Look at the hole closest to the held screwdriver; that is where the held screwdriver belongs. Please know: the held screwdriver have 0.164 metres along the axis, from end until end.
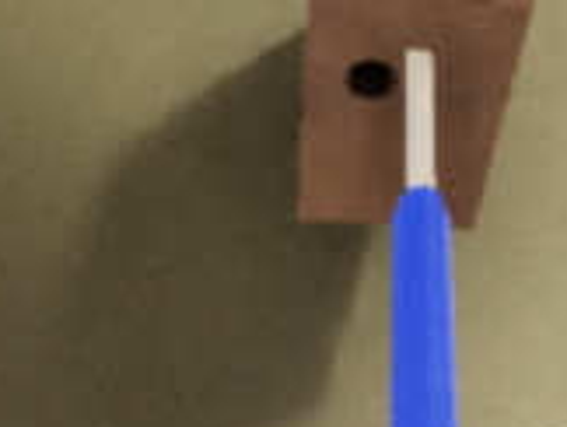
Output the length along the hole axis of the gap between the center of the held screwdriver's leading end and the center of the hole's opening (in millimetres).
0 mm
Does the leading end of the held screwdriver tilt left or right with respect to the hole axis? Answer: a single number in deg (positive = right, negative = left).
0.4
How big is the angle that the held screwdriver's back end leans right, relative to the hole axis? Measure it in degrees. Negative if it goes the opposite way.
-0.4
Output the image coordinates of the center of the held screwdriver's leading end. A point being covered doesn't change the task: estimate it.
[419, 50]
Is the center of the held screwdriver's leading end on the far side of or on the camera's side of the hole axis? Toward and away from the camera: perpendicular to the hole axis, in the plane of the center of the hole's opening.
Camera's side
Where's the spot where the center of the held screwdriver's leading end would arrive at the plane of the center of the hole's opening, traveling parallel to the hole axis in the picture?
[419, 49]
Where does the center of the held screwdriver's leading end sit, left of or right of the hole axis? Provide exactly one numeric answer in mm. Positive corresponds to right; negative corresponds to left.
6
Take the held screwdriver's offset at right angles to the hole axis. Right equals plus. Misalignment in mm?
6 mm
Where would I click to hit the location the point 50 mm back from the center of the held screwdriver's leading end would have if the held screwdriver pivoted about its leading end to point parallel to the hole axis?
[428, 336]
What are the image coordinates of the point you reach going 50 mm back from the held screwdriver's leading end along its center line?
[423, 368]
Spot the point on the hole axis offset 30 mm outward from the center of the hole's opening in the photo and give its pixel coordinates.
[367, 228]
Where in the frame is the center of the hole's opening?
[370, 79]
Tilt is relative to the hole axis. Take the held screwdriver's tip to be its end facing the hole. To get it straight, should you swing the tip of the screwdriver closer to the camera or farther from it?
farther
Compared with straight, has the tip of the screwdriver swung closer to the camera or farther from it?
closer
